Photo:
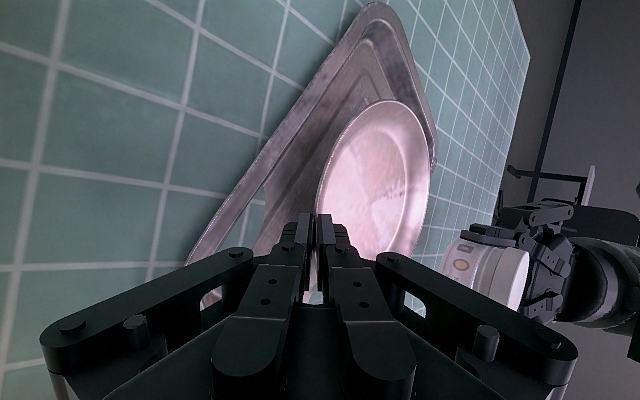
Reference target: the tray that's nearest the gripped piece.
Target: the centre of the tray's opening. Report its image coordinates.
(356, 201)
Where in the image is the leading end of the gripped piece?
(369, 204)
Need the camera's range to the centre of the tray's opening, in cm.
24.3 cm
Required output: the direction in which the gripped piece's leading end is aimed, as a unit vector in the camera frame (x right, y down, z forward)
[-0.74, -0.18, 0.65]
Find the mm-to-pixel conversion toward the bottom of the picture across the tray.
1.3
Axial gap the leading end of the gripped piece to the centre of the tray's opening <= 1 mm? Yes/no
no
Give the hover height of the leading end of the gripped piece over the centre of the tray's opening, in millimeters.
21.1 mm
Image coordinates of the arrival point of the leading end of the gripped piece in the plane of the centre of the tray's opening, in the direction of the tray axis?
(345, 199)
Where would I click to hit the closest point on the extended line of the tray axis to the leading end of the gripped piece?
(379, 207)
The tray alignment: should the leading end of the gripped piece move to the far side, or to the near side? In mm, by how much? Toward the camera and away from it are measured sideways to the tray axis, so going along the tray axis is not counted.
far side, 13.5 mm
